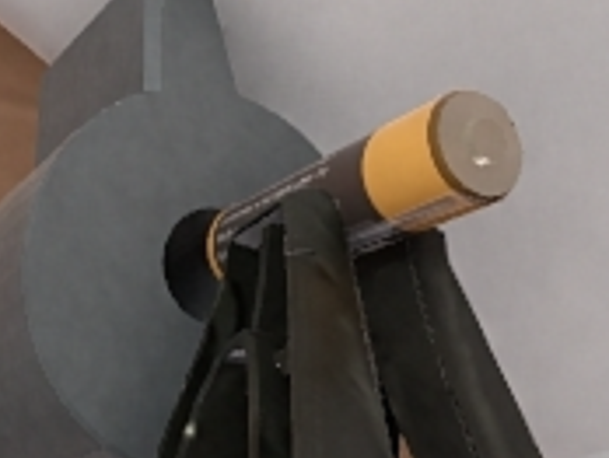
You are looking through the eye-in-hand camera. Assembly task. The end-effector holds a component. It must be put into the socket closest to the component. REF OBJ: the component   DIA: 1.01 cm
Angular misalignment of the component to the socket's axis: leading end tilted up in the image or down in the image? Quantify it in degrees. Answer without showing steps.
up, 3 degrees

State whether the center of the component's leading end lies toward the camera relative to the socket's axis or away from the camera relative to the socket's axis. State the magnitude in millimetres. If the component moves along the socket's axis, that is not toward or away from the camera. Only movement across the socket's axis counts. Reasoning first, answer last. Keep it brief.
Leading end at [244, 250], socket at [215, 264]
Gap along the axis ≈ 1.1 mm
Pushed straight in, it lands at [239, 252]
Its miss has a component of 27.1 px away from the camera
Scale that way ≈ 7.74 px/mm
Offset = 27.1 / 7.74 = 3.5 mm
Final answer: away, 3.5 mm

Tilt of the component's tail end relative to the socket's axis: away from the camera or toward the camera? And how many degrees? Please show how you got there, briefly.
Leading end at [244, 250]
30 mm back along its center line: [391, 183]
If it were straight, that would be at [394, 163]
The difference has a component of 11.4 px toward the camera
At about 7.92 px/mm, that's 11.4 / 7.92 = 1.4 mm
Its tail end leans asin(1.4 / 30) = 3° that way, so its leading end points away from the camera
Final answer: toward, 3 degrees

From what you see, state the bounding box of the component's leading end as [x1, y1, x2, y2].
[204, 205, 282, 296]

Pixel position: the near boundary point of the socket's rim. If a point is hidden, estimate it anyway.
[169, 291]

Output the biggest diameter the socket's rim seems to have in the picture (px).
119 px

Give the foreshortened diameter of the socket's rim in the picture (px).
101 px

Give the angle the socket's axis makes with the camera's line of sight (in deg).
31 degrees

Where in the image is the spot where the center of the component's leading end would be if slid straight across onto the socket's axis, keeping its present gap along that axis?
[220, 262]
